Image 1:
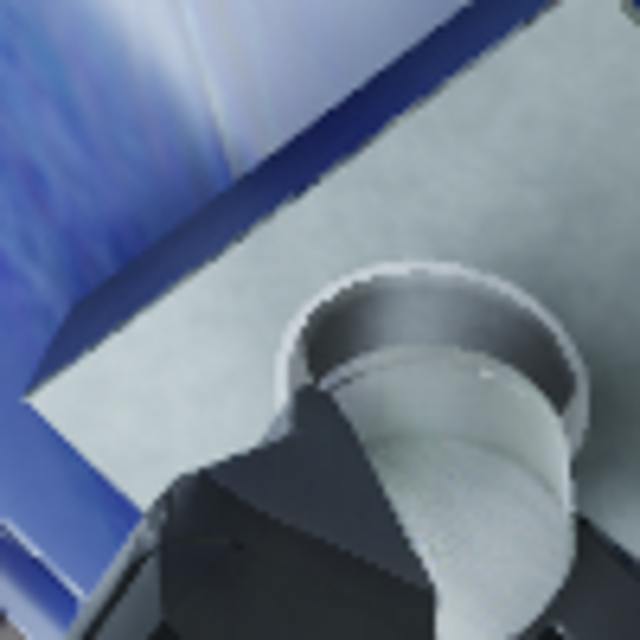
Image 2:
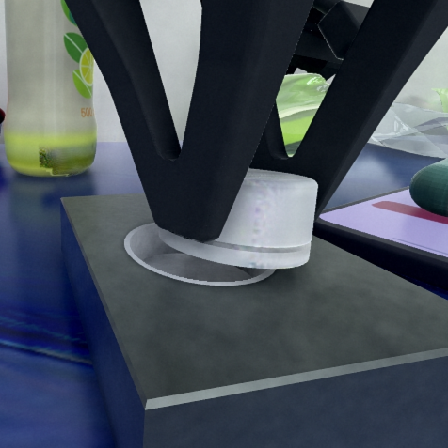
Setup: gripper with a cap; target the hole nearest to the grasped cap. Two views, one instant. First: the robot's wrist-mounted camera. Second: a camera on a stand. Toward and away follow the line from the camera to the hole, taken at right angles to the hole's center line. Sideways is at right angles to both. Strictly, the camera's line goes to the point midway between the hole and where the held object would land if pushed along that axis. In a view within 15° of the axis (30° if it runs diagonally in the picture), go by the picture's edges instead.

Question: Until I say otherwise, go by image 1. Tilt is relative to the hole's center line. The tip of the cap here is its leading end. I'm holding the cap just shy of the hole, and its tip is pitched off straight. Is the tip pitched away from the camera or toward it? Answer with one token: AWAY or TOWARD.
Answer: AWAY

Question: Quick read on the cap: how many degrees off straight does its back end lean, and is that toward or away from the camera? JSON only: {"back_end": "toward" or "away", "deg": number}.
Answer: {"back_end": "toward", "deg": 2.1}

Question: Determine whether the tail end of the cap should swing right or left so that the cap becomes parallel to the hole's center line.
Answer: Left

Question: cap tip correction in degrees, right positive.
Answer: 6.6

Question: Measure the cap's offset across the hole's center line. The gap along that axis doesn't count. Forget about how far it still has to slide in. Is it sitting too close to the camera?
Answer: No

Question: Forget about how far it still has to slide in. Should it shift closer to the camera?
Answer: Yes
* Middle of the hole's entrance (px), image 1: [430, 396]
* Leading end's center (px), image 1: [425, 463]
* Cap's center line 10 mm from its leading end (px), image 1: [424, 518]
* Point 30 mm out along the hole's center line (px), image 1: [391, 570]
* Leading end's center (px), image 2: [228, 241]
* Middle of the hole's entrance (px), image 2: [196, 246]
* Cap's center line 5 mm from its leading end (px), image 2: [230, 220]
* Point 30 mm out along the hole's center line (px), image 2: [207, 119]
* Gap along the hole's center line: 3.0 mm
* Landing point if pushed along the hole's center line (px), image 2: [226, 253]
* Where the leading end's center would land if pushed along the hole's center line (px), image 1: [428, 448]

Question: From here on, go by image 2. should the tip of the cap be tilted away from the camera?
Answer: yes

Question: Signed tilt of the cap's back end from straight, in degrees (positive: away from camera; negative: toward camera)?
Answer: +7.0°
